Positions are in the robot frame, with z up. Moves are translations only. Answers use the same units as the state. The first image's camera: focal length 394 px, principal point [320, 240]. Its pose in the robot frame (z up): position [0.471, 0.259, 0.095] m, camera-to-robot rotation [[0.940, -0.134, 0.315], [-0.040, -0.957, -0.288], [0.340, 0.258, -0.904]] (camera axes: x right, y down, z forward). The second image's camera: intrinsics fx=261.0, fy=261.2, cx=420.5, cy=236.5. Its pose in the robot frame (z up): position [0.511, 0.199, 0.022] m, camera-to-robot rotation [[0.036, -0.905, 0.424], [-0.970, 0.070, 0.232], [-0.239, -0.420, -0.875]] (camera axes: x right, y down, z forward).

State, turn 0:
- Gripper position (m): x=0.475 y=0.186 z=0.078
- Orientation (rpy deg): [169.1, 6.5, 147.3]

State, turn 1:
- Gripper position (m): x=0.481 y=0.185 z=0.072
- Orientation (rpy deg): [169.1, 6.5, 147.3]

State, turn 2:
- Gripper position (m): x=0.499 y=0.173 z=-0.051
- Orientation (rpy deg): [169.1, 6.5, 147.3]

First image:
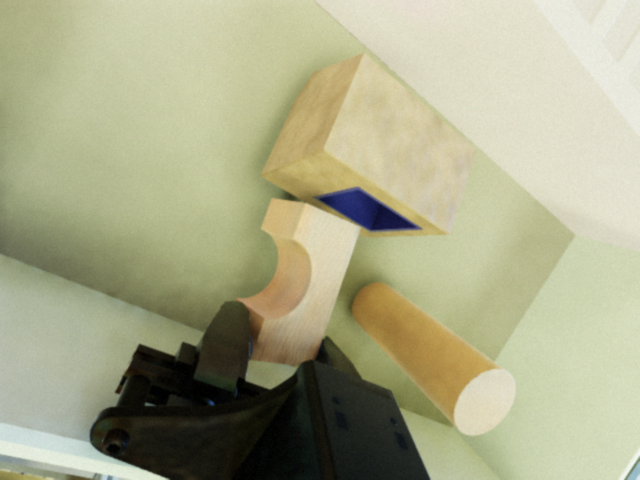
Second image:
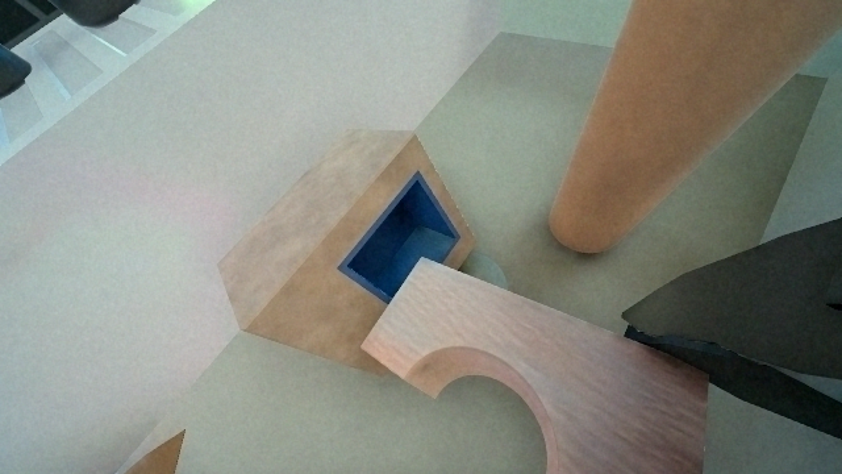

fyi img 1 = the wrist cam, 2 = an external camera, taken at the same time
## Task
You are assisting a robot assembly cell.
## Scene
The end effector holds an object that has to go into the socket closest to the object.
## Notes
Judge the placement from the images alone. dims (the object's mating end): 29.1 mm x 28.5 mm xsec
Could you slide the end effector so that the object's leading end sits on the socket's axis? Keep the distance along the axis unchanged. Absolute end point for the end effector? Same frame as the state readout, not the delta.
x=0.515 y=0.166 z=-0.042

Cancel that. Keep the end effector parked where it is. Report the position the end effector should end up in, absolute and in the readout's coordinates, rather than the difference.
x=0.499 y=0.173 z=-0.051
